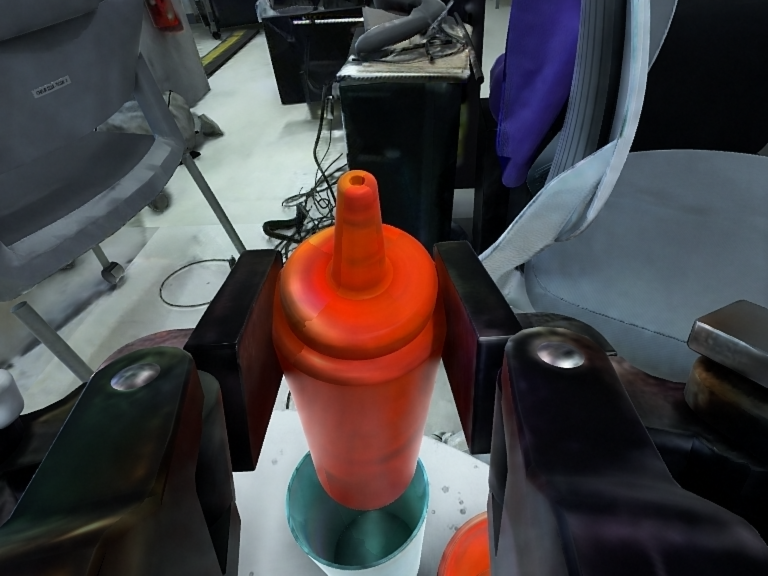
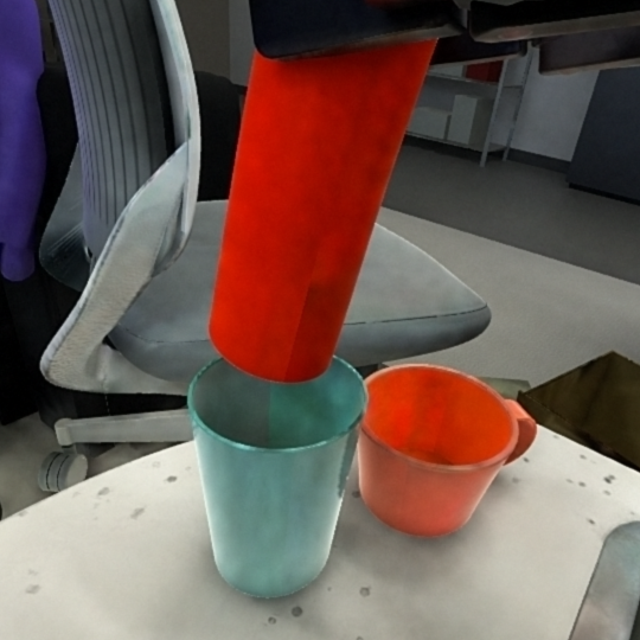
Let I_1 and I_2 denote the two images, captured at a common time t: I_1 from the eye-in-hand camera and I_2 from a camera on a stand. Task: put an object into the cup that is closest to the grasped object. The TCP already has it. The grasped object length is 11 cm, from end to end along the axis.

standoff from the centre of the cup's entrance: 10 mm
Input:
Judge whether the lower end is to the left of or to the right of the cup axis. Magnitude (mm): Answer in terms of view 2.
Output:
left, 3 mm
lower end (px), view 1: x=366, y=454
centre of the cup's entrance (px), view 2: x=281, y=390
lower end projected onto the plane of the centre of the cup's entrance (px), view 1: x=369, y=469
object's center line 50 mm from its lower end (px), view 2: x=332, y=167
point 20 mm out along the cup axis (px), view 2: x=283, y=326
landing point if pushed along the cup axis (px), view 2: x=270, y=373
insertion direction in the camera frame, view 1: [0.09, 0.75, 0.66]
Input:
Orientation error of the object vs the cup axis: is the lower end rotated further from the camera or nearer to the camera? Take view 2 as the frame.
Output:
further
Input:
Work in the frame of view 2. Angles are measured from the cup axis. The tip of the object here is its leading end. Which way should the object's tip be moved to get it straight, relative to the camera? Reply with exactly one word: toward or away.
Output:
toward
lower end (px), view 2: x=271, y=343
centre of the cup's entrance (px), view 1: x=357, y=490
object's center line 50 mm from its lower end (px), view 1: x=368, y=398
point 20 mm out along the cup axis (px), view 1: x=349, y=461
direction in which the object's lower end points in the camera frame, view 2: [-0.37, 0.79, 0.50]
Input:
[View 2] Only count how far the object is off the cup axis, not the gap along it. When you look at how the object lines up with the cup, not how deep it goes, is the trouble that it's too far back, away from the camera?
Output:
Yes
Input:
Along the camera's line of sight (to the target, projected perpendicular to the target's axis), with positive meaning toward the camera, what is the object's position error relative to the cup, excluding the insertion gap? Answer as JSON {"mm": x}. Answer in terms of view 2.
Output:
{"mm": -8}
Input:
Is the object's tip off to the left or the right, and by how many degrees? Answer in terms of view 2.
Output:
The left, 14.5°
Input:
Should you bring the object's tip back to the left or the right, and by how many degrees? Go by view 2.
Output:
The right, 14.5°
